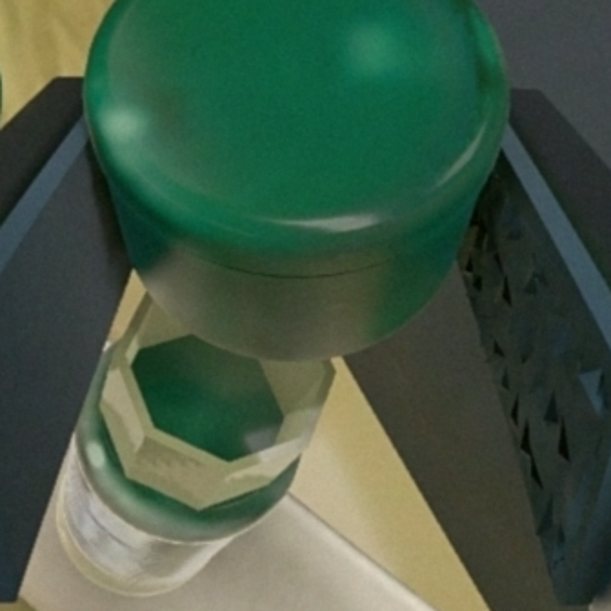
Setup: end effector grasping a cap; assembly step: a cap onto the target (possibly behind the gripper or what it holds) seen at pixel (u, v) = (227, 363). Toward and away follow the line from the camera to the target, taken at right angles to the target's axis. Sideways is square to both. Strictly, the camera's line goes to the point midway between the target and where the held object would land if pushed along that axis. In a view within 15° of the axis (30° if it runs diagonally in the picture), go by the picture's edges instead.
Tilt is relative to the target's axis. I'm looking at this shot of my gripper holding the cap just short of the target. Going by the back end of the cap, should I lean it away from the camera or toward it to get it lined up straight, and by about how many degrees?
Away from the camera, 7°
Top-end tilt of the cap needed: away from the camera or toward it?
The top end needs tilting 7° away from the camera.
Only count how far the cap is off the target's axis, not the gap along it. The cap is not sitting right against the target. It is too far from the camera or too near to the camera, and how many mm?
Too far from the camera, by 5 mm.
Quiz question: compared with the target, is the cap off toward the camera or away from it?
Away from it
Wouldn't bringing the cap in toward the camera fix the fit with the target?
Yes
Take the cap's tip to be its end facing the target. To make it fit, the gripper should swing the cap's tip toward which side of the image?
Left
